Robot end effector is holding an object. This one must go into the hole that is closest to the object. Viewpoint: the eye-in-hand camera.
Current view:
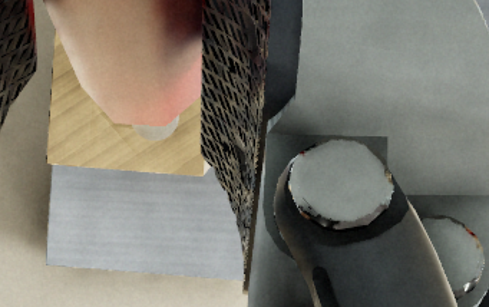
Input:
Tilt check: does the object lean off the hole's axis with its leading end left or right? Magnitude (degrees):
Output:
left, 4°
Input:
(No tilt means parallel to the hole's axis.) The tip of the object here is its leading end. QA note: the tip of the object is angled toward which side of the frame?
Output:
Left
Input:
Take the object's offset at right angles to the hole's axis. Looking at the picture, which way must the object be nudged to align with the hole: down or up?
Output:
Up
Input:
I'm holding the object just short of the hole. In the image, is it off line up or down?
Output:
down
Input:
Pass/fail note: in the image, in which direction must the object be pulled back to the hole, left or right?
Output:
Left
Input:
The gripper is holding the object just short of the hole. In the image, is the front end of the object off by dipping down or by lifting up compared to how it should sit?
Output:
down
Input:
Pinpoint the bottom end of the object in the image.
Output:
[155, 118]
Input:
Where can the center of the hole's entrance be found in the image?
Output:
[130, 91]
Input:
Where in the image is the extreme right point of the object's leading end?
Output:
[178, 118]
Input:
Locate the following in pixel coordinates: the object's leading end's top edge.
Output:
[155, 94]
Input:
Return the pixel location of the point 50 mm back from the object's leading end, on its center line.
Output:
[141, 50]
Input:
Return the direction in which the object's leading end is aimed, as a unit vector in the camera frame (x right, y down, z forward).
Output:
[-0.04, 0.16, 0.99]
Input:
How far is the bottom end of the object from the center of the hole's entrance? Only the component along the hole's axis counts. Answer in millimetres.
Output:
Unclear when looking along the axis: probably 4 to 30 mm. A look from the side would help.
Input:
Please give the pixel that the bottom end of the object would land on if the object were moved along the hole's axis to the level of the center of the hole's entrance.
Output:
[161, 115]
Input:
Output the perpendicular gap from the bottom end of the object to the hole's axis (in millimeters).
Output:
7 mm
